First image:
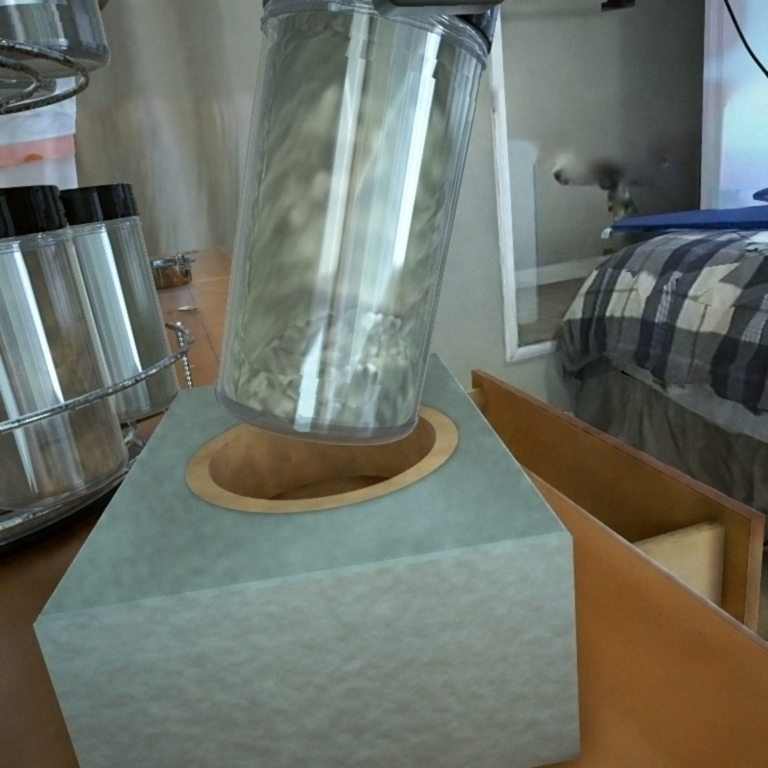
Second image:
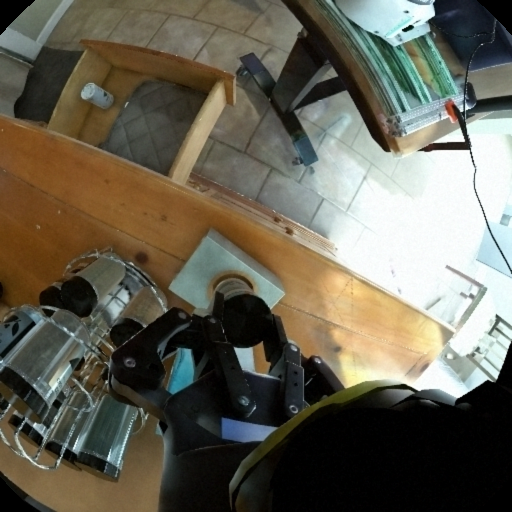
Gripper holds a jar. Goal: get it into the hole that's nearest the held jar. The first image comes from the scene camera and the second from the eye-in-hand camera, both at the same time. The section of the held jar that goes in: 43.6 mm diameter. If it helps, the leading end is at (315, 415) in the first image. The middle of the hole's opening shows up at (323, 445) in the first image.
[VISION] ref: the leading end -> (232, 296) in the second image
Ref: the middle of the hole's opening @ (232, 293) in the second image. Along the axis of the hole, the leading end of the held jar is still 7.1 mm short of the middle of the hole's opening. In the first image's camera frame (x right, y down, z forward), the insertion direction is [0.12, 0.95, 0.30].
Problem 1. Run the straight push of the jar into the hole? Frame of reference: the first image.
Not yet. Tilt the jar's back end 17° left and 4° to the near side, pivoting on its leading end. Then slide it straight in.
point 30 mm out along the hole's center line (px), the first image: (302, 310)
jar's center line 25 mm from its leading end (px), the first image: (334, 300)
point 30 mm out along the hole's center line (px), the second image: (232, 307)
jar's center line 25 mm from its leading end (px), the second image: (234, 302)
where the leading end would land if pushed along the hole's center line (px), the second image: (232, 293)
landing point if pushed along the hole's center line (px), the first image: (320, 446)

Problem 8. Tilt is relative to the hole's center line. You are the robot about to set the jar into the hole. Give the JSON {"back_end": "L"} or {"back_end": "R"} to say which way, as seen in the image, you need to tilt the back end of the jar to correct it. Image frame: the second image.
{"back_end": "L"}

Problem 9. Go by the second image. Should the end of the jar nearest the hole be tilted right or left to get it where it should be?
right
